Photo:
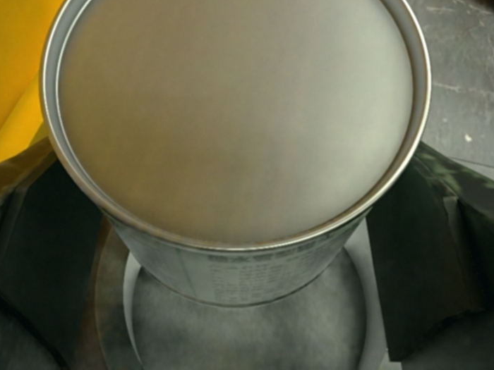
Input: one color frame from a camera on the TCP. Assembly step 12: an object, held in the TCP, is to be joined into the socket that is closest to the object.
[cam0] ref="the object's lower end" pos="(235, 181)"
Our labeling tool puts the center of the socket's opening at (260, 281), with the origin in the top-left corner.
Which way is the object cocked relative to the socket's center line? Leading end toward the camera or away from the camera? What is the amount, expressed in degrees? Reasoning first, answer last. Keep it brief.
Leading end at (235, 181)
50 mm back along its center line: (235, 96)
If it were straight, that would be at (254, 81)
The difference has a component of 19.1 px toward the camera
At about 4.23 px/mm, that's 19.1 / 4.23 = 4.5 mm
Its rear end leans asin(4.5 / 50) = 5° that way, so its leading end points away from the camera
Answer: Away, 5°
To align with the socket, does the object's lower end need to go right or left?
Right
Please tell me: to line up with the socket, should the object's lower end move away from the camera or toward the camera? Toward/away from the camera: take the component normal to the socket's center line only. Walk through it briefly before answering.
Leading end at (235, 181), socket at (260, 281)
Gap along the axis ≈ 6.9 mm
Pushed straight in, it lands at (233, 191)
Its miss has a component of 78.2 px away from the camera
Scale that way ≈ 3.53 px/mm
Offset = 78.2 / 3.53 = 22.2 mm
Answer: Toward
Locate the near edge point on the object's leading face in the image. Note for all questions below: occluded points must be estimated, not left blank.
(198, 303)
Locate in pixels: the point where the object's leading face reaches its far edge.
(266, 81)
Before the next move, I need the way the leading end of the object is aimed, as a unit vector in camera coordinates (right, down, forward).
[-0.01, 0.47, 0.88]
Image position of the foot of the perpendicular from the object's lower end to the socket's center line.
(263, 274)
